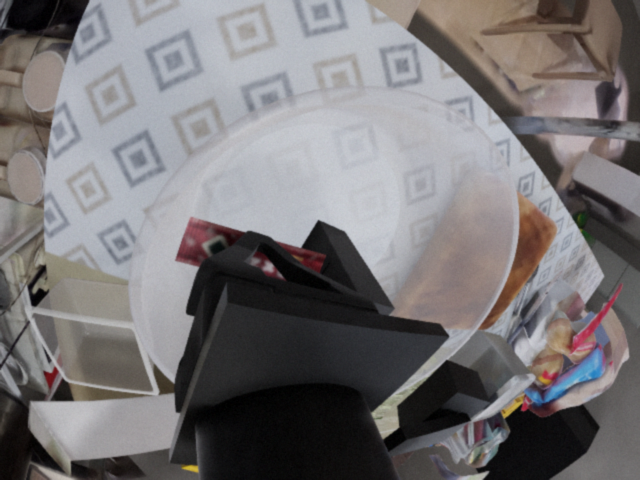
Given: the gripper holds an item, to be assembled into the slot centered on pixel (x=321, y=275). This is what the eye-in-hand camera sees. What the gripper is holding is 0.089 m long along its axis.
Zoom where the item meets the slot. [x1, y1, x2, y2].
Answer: [180, 180, 400, 400]
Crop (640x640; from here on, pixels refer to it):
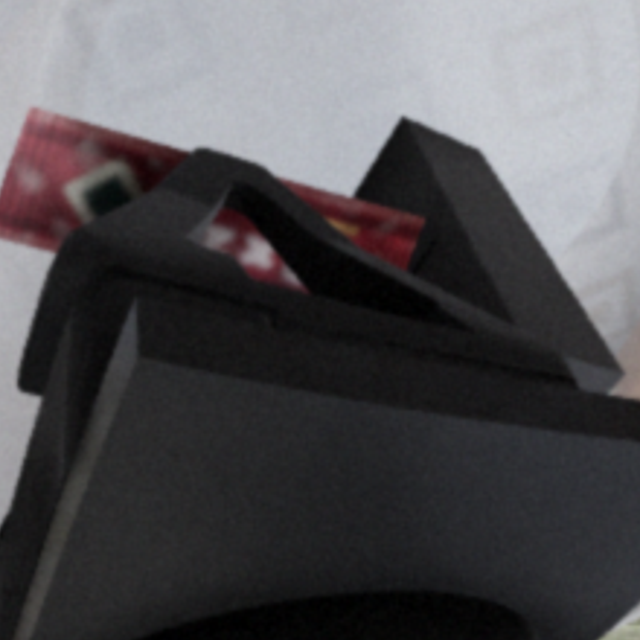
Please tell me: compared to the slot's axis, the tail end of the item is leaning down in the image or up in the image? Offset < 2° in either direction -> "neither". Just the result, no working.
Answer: down
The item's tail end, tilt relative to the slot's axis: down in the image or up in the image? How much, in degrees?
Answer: 5° down
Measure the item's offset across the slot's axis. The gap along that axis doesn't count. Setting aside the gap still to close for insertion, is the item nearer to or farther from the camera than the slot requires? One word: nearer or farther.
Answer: nearer
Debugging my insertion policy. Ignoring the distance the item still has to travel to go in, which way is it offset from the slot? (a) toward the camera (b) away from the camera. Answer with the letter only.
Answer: a
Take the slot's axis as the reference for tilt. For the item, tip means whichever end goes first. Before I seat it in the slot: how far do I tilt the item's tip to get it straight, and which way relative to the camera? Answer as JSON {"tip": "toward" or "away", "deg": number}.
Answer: {"tip": "toward", "deg": 2}
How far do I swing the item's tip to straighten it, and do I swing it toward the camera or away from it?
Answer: 2°, toward the camera
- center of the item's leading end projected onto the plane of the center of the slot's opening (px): (434, 283)
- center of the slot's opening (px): (411, 276)
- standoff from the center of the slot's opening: 8.0 mm
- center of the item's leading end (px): (405, 273)
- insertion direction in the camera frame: [0.82, 0.34, 0.45]
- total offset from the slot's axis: 10.9 mm
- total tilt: 5°
